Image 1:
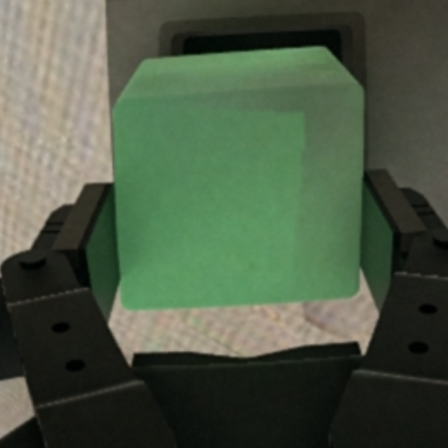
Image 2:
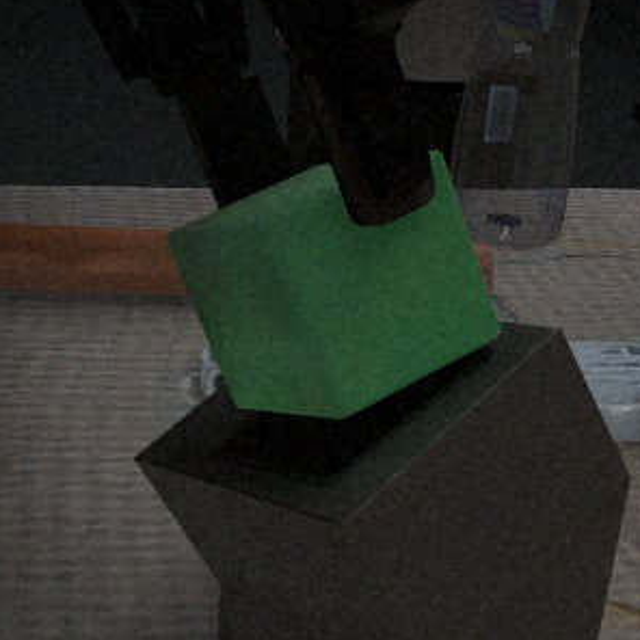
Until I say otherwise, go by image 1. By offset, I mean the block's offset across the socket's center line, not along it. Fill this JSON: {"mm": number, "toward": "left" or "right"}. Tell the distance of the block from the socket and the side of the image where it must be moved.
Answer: {"mm": 7.3, "toward": "right"}

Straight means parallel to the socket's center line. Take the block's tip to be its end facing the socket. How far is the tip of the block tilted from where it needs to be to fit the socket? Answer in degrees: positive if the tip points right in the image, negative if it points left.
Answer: -4°

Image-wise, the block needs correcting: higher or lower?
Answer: Higher

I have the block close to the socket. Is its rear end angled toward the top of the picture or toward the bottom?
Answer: Bottom

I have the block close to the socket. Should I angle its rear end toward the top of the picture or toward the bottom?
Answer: Top
